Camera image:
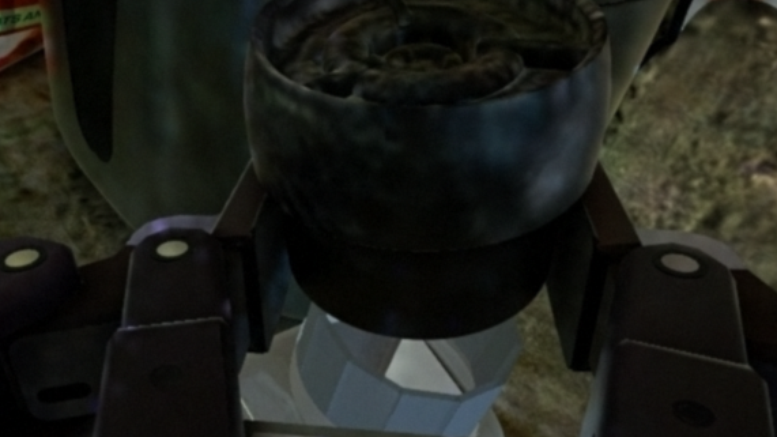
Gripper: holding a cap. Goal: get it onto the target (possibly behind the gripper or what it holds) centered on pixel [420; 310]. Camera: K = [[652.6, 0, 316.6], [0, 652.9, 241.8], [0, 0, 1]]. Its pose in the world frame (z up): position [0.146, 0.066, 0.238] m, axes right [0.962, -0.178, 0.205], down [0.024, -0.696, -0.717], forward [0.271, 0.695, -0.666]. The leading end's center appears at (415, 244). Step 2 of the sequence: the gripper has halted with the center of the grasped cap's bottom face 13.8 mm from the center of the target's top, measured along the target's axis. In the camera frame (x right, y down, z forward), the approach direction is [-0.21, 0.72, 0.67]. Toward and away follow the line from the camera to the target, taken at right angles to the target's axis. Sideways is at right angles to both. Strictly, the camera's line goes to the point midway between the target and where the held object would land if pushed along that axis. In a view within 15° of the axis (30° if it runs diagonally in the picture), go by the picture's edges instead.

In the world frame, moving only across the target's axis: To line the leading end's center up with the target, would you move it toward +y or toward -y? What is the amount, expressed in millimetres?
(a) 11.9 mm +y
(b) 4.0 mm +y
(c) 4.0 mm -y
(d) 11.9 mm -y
c
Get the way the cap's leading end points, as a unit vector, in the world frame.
[0.26, -0.07, -0.96]
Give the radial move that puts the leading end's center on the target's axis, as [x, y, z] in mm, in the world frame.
[4.4, -4.0, 0.0]
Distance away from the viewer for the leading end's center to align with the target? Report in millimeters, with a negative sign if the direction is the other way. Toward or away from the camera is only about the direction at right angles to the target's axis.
-0.9
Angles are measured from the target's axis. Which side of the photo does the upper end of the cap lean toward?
The left.
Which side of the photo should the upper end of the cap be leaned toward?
The right.
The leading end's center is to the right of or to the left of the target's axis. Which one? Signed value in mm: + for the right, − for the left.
-5.9
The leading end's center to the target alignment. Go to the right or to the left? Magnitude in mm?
right, 5.9 mm
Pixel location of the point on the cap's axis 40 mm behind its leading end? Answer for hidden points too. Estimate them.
(424, 33)
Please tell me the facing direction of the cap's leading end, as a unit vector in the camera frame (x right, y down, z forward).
[0.07, 0.74, 0.66]
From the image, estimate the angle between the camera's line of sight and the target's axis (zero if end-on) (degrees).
46°
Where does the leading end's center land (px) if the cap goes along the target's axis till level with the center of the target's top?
(393, 294)
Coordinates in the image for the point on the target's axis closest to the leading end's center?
(444, 260)
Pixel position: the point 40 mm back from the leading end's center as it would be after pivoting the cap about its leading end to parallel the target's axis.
(502, 40)
